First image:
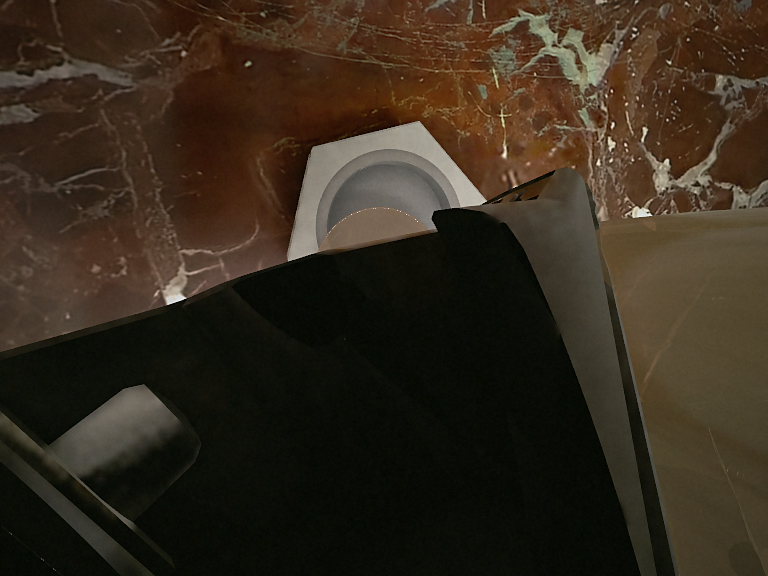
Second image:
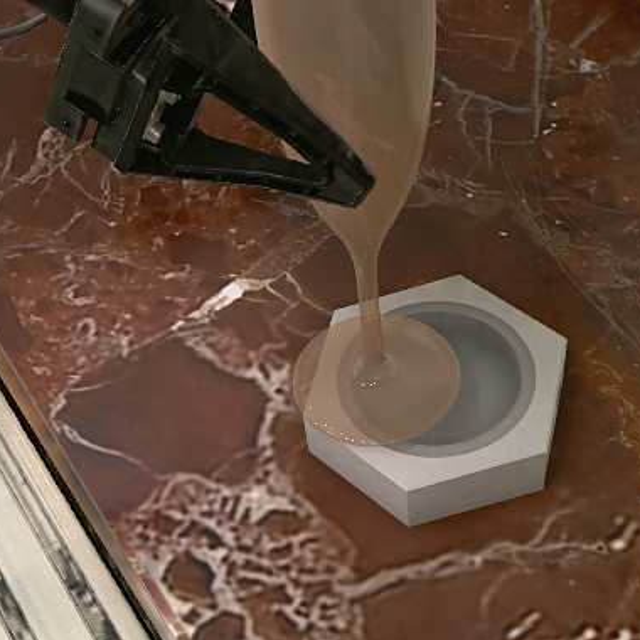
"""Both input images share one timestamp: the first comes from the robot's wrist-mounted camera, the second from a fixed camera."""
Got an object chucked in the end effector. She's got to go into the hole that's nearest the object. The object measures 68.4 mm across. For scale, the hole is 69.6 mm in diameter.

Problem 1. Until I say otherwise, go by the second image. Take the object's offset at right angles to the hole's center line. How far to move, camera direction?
4 mm away from the camera.

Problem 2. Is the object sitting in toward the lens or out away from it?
in

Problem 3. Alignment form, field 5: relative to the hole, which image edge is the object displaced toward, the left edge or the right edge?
Left edge
